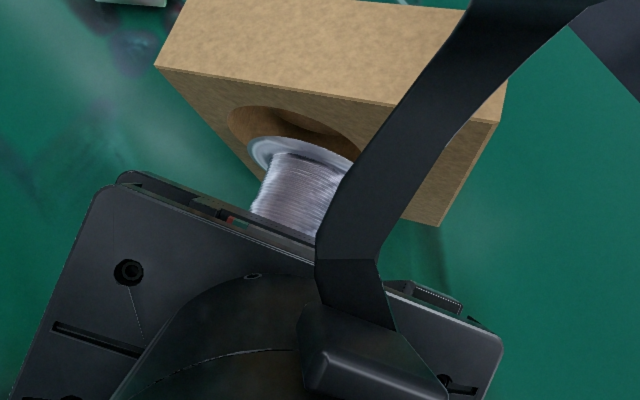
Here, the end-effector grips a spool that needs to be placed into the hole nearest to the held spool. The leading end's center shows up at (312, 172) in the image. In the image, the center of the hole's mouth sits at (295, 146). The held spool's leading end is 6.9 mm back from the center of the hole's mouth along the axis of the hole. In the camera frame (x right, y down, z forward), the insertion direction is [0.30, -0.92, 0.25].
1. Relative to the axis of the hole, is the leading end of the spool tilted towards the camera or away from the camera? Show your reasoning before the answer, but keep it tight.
If it were straight, the spool would be seen about 71° from end-on
It's seen about 70° from end-on
Its rear end leans 71 - 70 = 1° towards the camera, so its leading end points away from the camera
Final answer: Away
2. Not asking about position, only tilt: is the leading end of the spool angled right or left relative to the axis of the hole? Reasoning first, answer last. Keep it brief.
Leading end at (312, 172)
20 mm back along its center line: (297, 209)
If it were straight, that would be at (299, 210)
The difference has a component of 2.2 px left
At about 2.12 px/mm, that's 2.2 / 2.12 = 1.0 mm
Its rear end leans asin(1.0 / 20) = 3° that way, so its leading end points right
Final answer: Right
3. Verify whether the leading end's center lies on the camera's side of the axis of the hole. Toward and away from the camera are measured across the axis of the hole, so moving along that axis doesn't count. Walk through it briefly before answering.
Leading end at (312, 172), hole at (295, 146)
Gap along the axis ≈ 6.9 mm
Pushed straight in, it lands at (316, 159)
Its miss has a component of 5.0 px away from the camera
Scale that way ≈ 0.76 px/mm
Offset = 5.0 / 0.76 = 6.6 mm
Final answer: No
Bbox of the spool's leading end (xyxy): [248, 133, 378, 201]
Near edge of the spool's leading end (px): (324, 145)
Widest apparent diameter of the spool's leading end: 139 px
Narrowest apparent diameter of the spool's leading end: 48 px
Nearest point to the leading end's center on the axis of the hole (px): (291, 159)
